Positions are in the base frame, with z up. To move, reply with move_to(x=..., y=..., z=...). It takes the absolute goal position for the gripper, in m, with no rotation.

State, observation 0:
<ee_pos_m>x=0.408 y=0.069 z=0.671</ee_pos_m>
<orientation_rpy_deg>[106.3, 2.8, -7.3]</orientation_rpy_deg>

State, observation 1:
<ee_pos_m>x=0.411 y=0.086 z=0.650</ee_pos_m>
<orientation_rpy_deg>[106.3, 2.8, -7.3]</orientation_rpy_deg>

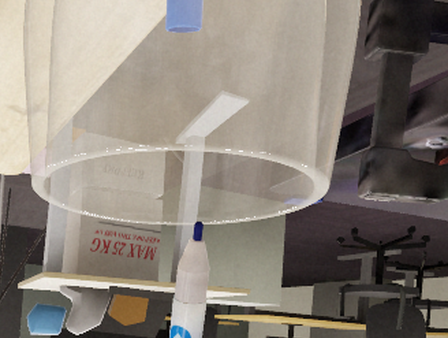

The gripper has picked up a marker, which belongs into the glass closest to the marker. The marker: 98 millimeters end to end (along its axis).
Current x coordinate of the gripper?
0.411 m
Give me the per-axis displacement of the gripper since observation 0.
x=0.003 y=0.017 z=-0.021
